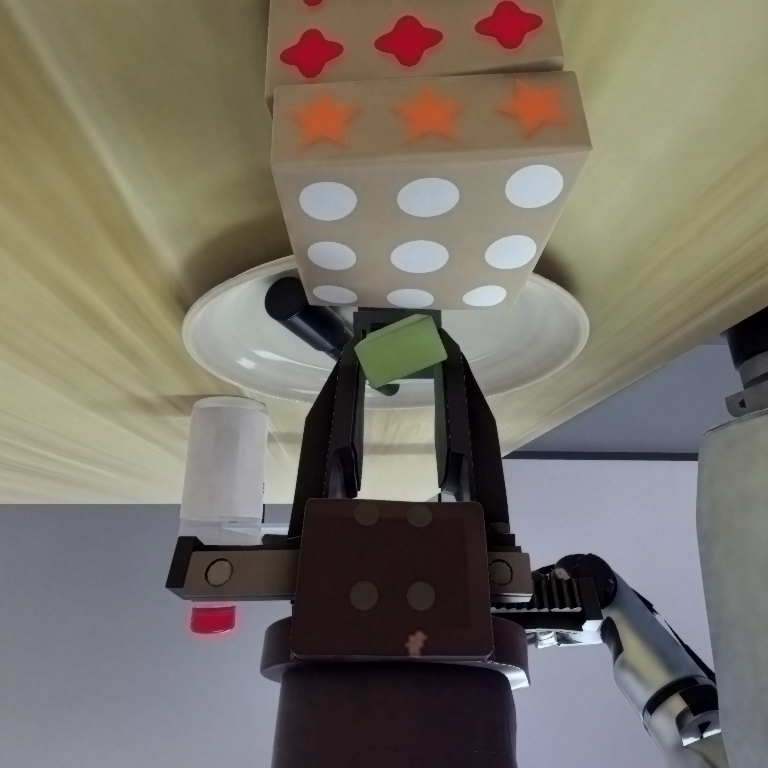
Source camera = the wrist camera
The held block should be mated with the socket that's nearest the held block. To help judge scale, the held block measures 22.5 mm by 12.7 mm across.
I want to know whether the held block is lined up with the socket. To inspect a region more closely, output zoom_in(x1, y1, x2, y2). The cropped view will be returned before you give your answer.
zoom_in(300, 210, 480, 390)
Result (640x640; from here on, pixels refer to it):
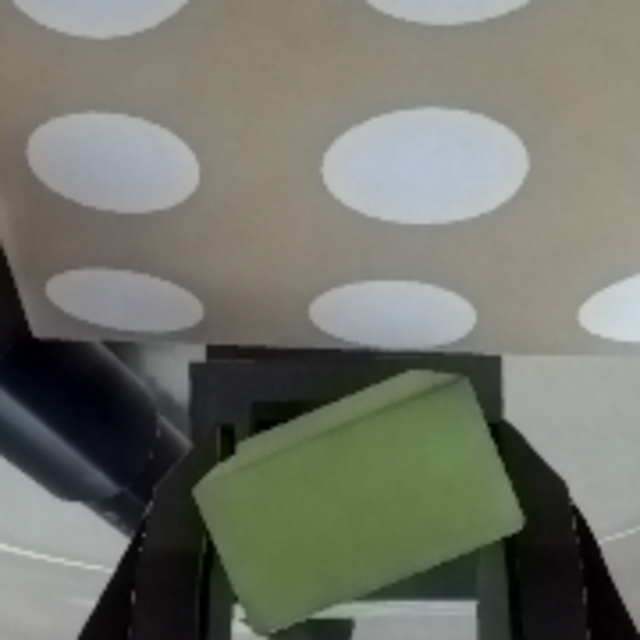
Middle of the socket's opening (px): [350, 456]
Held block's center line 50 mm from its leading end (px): [354, 486]
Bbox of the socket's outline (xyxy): [249, 397, 452, 516]
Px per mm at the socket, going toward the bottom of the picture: 8.5
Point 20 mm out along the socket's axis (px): [351, 427]
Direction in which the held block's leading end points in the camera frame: [0.01, -0.14, 0.99]
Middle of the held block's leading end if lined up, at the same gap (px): [350, 453]
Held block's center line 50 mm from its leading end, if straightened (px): [348, 368]
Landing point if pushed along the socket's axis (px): [347, 459]

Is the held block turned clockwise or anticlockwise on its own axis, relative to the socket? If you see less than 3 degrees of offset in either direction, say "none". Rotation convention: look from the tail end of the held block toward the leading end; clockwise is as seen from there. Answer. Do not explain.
Anticlockwise

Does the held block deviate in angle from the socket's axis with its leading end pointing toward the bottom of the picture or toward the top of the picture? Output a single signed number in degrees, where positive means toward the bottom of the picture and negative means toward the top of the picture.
-12

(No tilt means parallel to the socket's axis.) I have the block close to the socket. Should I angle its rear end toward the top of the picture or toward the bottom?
Top

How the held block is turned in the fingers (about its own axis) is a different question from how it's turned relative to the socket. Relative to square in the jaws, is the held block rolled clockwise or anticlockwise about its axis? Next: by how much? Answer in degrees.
Anticlockwise, 22 degrees
